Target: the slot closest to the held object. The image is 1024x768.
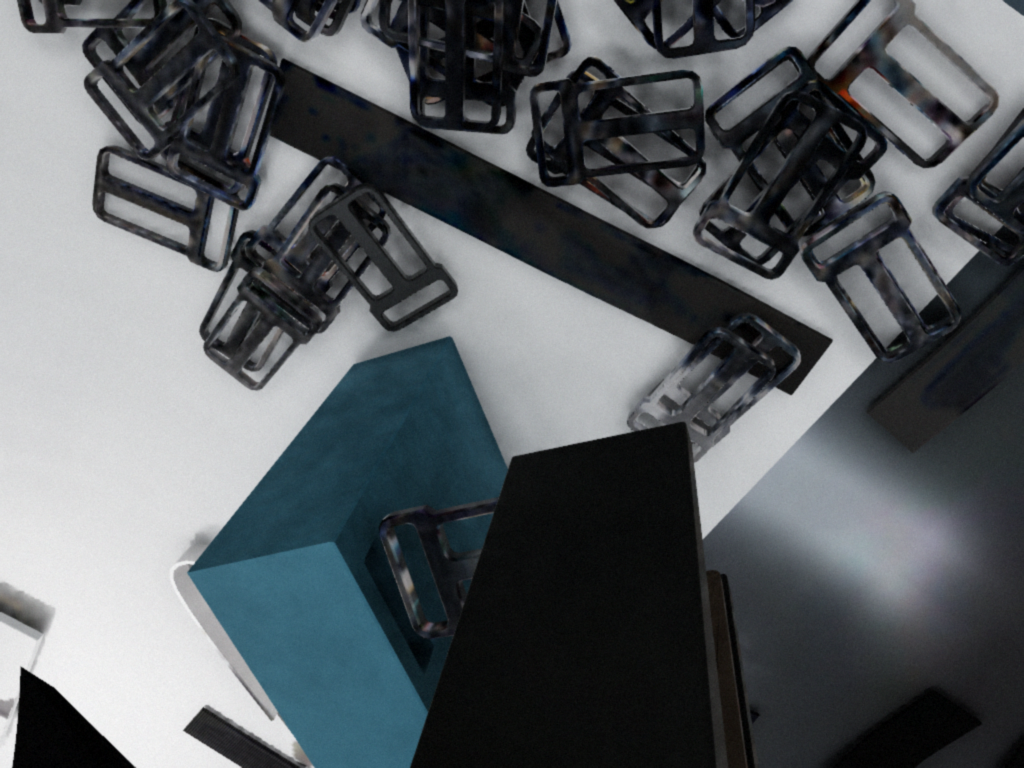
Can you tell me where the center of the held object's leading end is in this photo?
(397, 579)
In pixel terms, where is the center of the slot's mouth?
(400, 606)
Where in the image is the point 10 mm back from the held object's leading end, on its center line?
(453, 568)
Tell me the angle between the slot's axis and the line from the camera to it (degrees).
62°
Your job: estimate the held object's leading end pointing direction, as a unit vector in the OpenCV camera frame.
[-0.92, 0.25, 0.29]
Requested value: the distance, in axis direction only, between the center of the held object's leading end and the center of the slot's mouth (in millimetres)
6.1 mm
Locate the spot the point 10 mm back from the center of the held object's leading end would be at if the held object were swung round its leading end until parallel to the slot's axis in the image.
(453, 568)
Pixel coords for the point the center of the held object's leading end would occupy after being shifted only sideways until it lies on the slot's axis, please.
(431, 600)
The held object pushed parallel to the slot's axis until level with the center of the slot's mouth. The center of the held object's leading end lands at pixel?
(365, 585)
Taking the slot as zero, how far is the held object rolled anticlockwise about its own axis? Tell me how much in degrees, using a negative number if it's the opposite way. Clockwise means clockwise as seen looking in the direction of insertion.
-14
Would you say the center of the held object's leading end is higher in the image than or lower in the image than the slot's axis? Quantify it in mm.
higher, 4.5 mm
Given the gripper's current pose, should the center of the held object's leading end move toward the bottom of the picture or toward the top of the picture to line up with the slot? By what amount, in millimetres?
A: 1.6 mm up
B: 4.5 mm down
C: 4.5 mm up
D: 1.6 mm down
B
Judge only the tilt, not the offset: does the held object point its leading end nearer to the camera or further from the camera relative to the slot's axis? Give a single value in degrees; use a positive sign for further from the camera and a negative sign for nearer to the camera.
0
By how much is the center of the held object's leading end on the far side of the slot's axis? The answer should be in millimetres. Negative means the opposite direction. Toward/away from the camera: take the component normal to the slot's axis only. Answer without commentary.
-11.1
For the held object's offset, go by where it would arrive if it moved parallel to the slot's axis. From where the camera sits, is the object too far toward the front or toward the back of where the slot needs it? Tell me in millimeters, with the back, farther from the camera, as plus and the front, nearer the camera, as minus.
-11.1 mm
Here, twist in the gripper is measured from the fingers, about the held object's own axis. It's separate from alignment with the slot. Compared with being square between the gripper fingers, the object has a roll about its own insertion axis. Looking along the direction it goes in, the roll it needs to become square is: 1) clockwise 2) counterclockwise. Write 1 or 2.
2
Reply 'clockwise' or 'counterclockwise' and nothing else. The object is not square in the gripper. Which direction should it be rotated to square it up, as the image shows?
counterclockwise
